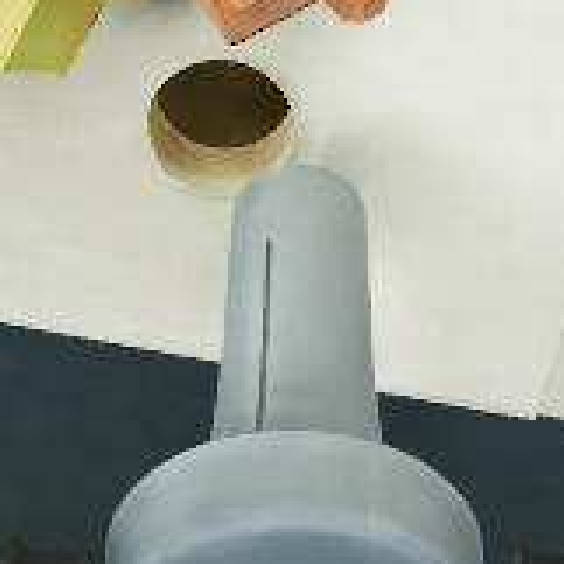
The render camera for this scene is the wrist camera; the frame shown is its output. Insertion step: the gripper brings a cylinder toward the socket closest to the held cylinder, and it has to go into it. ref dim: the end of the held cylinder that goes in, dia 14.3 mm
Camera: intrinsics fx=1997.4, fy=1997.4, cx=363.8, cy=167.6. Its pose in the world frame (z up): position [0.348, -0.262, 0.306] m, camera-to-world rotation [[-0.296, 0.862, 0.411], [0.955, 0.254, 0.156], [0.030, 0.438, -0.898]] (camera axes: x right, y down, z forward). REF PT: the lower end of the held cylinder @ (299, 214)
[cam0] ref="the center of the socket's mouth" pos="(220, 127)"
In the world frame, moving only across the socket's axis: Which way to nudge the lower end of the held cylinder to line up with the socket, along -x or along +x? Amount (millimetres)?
-x, 1.1 mm
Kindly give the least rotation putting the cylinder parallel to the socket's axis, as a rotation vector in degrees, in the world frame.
[3, -13, 0]
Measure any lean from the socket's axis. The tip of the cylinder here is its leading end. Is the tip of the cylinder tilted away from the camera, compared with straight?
No
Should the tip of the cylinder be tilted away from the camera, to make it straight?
Yes
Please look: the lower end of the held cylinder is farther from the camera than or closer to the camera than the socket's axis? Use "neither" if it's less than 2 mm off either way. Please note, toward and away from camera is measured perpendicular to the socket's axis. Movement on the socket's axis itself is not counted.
Farther
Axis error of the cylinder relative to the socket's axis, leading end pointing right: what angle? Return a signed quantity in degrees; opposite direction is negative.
0
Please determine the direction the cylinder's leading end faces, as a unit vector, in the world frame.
[-0.23, -0.06, -0.97]
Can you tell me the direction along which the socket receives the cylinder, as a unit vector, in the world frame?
[0.00, 0.00, -1.00]
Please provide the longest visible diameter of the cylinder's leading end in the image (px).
135 px
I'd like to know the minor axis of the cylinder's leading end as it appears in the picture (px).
101 px
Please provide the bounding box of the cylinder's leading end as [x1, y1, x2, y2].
[232, 162, 366, 263]
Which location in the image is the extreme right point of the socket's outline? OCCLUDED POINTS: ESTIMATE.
(294, 130)
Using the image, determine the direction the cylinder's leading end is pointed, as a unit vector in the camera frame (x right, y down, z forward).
[-0.02, -0.64, 0.77]
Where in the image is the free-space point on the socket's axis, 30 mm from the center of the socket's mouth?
(210, 258)
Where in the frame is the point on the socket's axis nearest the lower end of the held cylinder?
(216, 183)
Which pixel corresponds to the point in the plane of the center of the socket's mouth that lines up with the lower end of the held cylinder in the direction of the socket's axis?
(299, 157)
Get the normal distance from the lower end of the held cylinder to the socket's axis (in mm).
9.3 mm
